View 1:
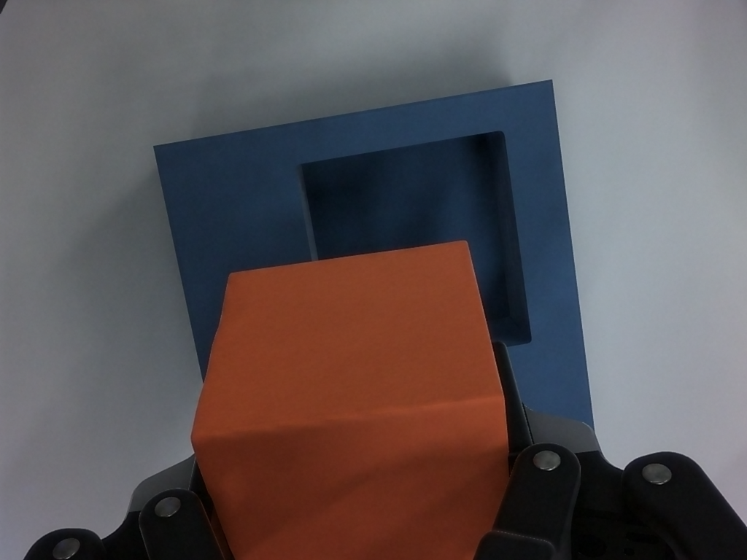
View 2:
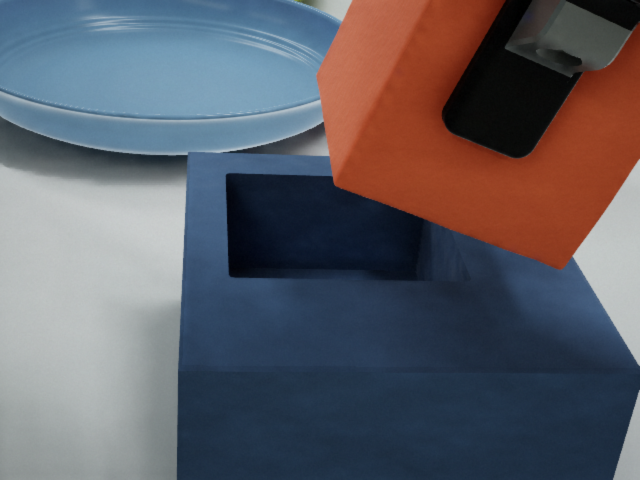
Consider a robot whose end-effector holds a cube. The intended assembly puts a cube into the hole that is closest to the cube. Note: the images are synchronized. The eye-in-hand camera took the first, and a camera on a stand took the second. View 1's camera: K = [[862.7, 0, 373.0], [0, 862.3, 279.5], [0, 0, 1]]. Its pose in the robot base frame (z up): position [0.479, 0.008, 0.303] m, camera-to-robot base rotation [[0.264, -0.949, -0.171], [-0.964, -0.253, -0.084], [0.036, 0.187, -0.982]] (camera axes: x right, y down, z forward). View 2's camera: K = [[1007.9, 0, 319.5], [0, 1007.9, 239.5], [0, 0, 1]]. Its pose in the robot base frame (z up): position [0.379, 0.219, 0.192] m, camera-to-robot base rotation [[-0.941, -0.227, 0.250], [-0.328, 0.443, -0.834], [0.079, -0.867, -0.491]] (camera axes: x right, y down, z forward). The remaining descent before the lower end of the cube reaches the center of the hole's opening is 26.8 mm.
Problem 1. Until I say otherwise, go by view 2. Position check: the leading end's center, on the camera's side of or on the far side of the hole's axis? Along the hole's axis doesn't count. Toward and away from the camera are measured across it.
Camera's side
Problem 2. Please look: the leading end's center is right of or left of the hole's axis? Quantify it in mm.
Right, 22.7 mm
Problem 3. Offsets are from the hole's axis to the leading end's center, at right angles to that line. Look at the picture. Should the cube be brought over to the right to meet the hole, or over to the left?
left
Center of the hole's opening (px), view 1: [416, 256]
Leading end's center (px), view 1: [365, 354]
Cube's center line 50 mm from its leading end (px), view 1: [370, 494]
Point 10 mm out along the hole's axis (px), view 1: [419, 261]
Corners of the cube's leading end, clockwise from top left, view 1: [228, 271], [466, 238], [486, 427], [279, 454]
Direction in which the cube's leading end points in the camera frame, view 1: [-0.03, -0.53, 0.85]
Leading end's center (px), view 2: [431, 169]
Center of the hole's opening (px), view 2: [339, 223]
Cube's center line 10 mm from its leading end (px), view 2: [450, 137]
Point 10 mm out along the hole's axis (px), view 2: [342, 191]
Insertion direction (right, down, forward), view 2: [-0.08, 0.87, 0.49]
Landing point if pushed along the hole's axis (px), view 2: [417, 258]
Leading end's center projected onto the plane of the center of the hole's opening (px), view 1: [363, 330]
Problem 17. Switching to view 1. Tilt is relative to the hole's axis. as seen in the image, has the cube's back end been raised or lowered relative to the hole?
it's been lowered.
